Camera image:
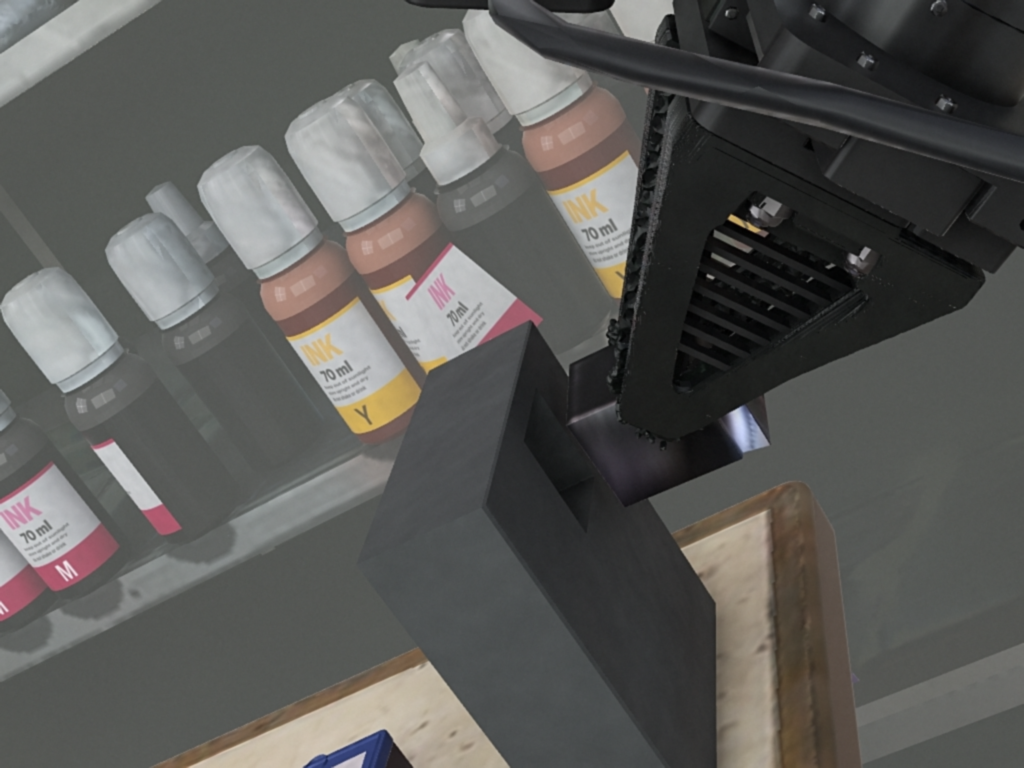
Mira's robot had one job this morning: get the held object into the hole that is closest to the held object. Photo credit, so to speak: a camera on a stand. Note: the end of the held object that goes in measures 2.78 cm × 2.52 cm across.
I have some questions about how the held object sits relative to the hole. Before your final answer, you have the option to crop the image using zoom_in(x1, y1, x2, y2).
zoom_in(380, 280, 710, 610)
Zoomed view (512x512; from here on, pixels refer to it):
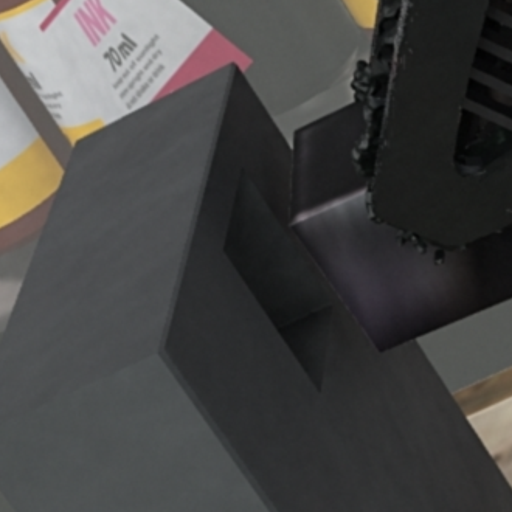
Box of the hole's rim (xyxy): [222, 166, 332, 394]
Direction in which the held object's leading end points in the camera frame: [-0.85, 0.39, 0.34]
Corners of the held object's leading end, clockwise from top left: (292, 130), (378, 255), (379, 355), (287, 225)
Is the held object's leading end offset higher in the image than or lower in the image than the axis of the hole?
Higher
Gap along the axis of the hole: 11.0 mm
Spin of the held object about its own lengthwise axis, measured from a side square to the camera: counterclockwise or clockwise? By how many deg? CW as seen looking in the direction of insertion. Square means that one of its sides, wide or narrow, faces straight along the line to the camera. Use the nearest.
33.3° counterclockwise
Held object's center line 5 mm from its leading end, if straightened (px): (363, 228)
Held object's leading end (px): (335, 241)
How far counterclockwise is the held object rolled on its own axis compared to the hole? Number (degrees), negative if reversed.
7.7
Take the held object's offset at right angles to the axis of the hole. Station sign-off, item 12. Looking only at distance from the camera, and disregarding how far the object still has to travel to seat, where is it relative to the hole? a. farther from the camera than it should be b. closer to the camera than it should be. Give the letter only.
b
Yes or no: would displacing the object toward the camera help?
No
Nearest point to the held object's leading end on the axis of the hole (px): (341, 250)
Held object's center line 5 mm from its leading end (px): (363, 228)
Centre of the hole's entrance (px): (280, 278)
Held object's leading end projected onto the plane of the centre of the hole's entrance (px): (273, 269)
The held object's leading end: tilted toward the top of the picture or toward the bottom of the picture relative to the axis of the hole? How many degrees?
1.2° up
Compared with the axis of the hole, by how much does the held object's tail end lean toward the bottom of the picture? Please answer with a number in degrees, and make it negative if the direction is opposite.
1.2
